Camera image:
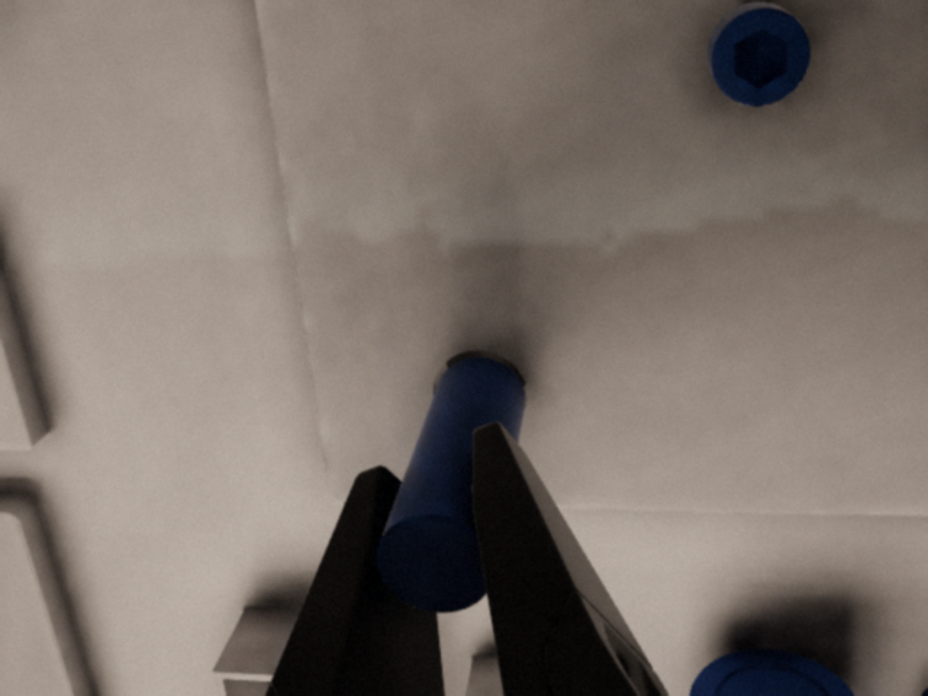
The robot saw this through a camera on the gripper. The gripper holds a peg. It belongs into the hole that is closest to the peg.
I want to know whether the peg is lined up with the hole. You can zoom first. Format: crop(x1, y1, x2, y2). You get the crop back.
crop(370, 310, 680, 620)
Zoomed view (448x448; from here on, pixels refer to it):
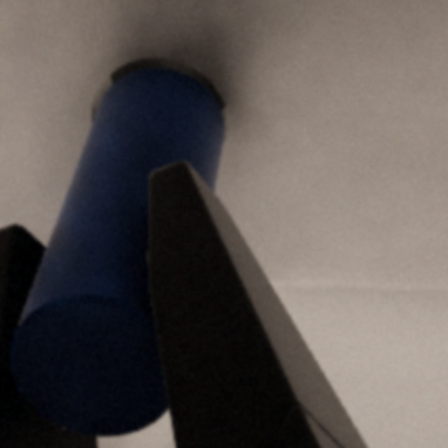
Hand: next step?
It's lined up and straight, so push it straight in.
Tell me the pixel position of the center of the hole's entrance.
[159, 120]
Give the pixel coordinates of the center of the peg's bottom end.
[160, 124]
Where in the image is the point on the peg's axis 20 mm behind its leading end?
[138, 207]
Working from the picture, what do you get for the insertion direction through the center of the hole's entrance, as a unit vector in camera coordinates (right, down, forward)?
[0.15, -0.42, 0.90]
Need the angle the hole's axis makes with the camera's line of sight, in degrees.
29
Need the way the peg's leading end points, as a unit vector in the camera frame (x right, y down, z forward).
[0.14, -0.41, 0.90]
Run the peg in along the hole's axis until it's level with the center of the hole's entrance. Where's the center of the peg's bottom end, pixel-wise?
[161, 120]
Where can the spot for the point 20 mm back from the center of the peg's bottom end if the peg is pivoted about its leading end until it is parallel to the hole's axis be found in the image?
[137, 208]
